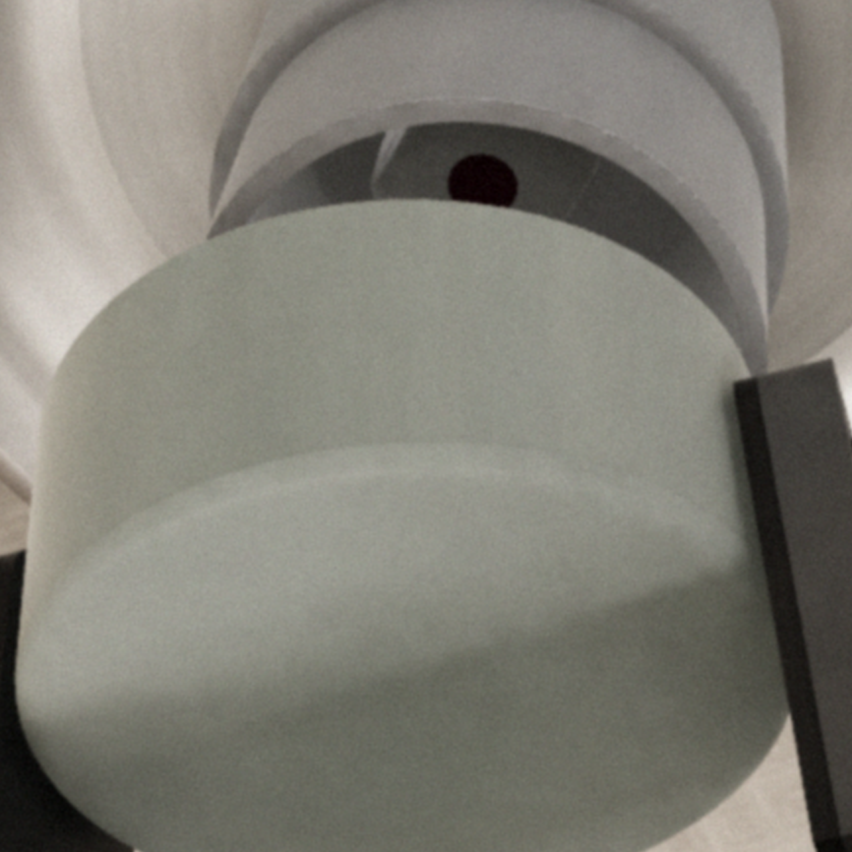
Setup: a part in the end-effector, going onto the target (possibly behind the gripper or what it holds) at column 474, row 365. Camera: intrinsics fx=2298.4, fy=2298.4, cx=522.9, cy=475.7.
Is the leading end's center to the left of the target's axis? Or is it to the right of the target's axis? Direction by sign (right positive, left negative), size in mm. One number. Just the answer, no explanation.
-3.9
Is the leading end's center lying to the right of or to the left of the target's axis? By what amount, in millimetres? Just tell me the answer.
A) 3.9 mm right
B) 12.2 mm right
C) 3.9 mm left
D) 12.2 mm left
C
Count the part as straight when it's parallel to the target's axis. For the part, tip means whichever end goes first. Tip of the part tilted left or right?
Left
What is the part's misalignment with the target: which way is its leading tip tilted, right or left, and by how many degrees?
Left, 10 degrees
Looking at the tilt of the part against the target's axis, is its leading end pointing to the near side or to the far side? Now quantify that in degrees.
near side, 13°
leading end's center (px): [402, 460]
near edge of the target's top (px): [525, 103]
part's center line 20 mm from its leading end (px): [412, 688]
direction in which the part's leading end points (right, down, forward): [-0.07, -0.76, 0.64]
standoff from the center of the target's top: 13.7 mm
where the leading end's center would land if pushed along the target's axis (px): [423, 360]
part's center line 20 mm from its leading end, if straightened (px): [366, 635]
